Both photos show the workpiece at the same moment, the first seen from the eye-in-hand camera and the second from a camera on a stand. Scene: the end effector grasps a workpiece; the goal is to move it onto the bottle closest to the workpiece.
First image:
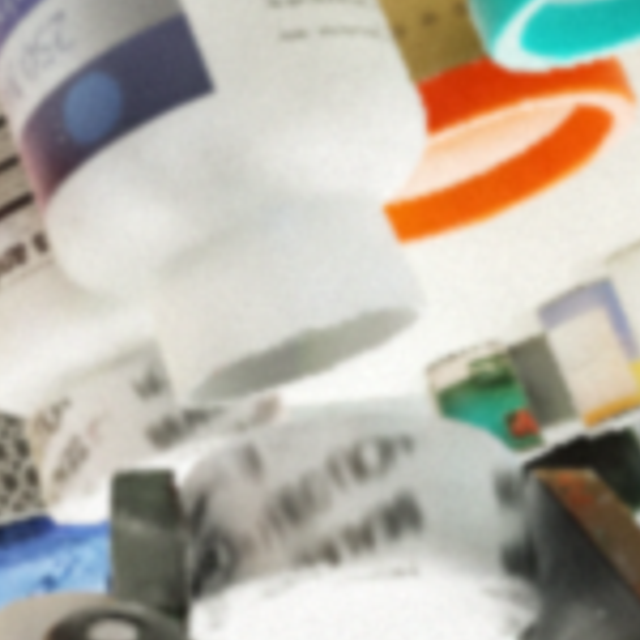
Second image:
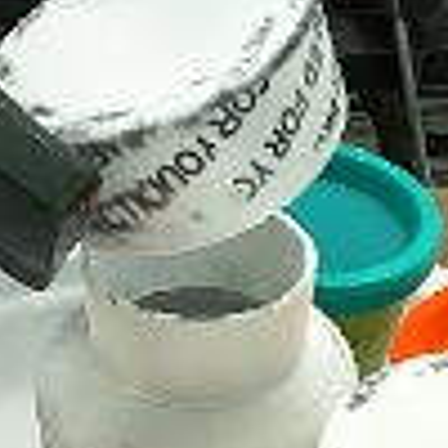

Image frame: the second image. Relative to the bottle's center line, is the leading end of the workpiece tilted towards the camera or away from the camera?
Away
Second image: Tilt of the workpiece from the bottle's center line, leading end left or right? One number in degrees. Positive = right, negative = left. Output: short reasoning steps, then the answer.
Leading end at (199, 154)
10 mm back along its center line: (167, 84)
If it were straight, that would be at (199, 76)
The difference has a component of 31.3 px left
At about 8.83 px/mm, that's 31.3 / 8.83 = 3.5 mm
Its rear end leans asin(3.5 / 10) = 20° that way, so its leading end points right
=> 20
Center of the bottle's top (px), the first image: (302, 359)
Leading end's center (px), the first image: (345, 475)
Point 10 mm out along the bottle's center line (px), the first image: (332, 440)
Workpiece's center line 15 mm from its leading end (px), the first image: (357, 602)
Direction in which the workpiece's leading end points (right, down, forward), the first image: [0.00, -0.91, 0.42]
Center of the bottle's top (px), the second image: (199, 251)
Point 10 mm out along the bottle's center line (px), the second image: (198, 184)
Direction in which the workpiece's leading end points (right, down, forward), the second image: [0.24, 0.62, 0.75]
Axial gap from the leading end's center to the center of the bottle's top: 14.2 mm
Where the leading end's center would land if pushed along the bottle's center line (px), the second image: (200, 252)
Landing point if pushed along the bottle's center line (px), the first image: (302, 360)
